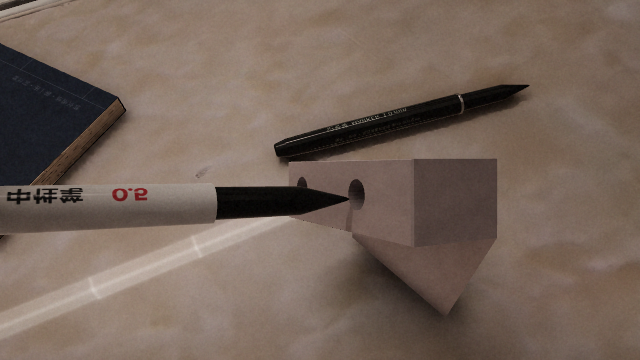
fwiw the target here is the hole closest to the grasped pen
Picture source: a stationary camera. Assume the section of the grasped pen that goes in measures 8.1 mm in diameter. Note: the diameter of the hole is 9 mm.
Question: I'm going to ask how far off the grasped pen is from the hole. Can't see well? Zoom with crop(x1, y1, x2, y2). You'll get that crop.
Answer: crop(230, 140, 390, 300)
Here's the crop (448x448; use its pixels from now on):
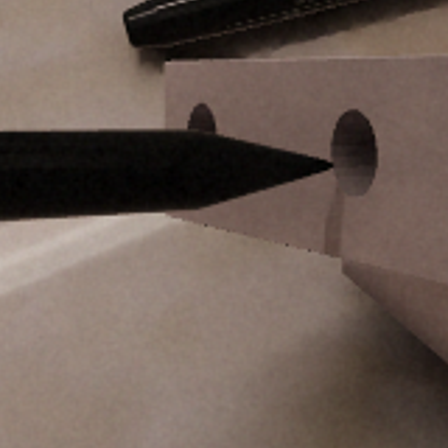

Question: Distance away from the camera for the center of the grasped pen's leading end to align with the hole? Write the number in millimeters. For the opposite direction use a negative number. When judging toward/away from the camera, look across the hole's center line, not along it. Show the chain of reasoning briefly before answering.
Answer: Leading end at [334, 165], hole at [353, 153]
Gap along the axis ≈ 0.7 mm
Pushed straight in, it lands at [340, 164]
Its miss has a component of 14.0 px away from the camera
Scale that way ≈ 5.07 px/mm
Offset = 14.0 / 5.07 = 2.8 mm
So: -2.8

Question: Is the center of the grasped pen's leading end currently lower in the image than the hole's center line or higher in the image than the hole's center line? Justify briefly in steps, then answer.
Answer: Leading end at [334, 165], hole at [353, 153]
Gap along the axis ≈ 0.7 mm
Pushed straight in, it lands at [340, 164]
Its miss has a component of 10.7 px down in the image
Scale that way ≈ 9.72 px/mm
Offset = 10.7 / 9.72 = 1.1 mm
So: Lower

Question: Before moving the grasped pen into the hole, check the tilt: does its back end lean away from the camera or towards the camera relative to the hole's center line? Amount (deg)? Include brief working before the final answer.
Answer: If it were straight, the grasped pen would be seen about 59° from end-on
It's seen about 59° from end-on
Its back end leans 59 - 59 = 0°
So: 0 degrees
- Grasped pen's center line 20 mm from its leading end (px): [156, 171]
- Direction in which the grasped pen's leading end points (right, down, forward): [0.89, -0.01, 0.46]
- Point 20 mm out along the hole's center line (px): [173, 161]
